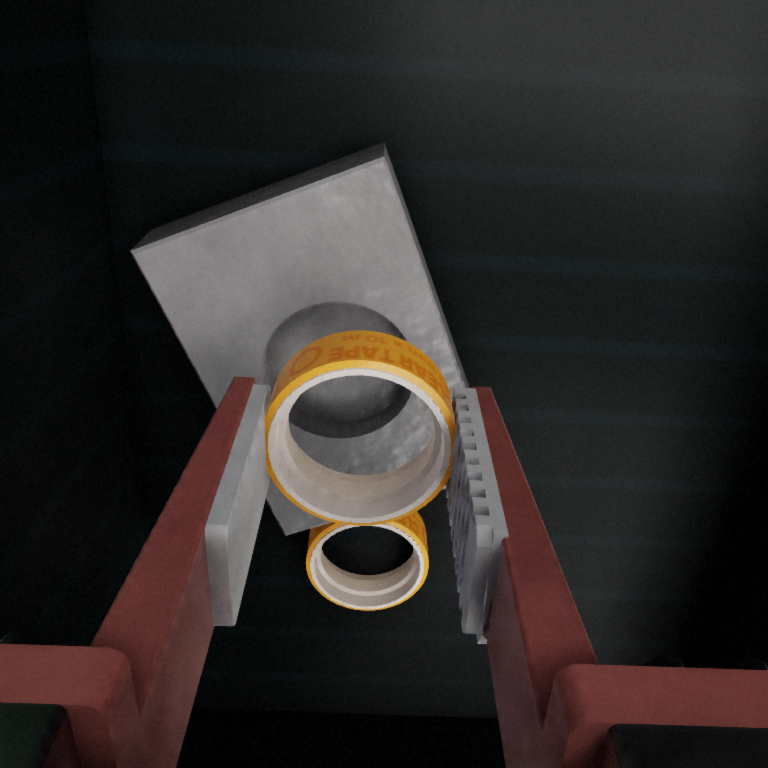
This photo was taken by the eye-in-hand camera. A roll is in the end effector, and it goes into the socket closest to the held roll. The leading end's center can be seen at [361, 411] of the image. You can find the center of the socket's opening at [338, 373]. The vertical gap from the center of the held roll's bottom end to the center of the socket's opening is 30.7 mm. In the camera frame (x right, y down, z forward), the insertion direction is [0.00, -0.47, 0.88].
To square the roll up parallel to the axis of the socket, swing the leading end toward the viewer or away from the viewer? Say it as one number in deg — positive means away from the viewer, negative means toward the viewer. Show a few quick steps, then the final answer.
Leading end at [361, 411]
10 mm back along its center line: [360, 439]
If it were straight, that would be at [360, 439]
The difference has a component of 0.1 px toward the viewer
At about 4.74 px/mm, that's 0.1 / 4.74 = 0.0 mm
Its rear end leans asin(0.0 / 10) = 0° that way
So: 0

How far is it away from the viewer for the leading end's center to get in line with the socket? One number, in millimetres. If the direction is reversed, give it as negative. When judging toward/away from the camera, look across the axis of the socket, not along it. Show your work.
Leading end at [361, 411], socket at [338, 373]
Gap along the axis ≈ 30.7 mm
Pushed straight in, it lands at [364, 343]
Its miss has a component of 32.2 px toward the viewer
Scale that way ≈ 3.89 px/mm
Offset = 32.2 / 3.89 = 8.3 mm
So: 8.3

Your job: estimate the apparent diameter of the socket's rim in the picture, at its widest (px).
153

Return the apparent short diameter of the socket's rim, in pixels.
135

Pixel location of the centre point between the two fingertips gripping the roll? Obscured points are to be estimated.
[360, 428]

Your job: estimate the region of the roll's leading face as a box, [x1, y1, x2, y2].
[271, 329, 451, 484]

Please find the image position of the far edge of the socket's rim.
[333, 438]

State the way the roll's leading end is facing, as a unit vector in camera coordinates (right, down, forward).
[0.00, -0.47, 0.88]

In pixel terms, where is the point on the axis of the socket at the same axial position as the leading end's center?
[330, 445]
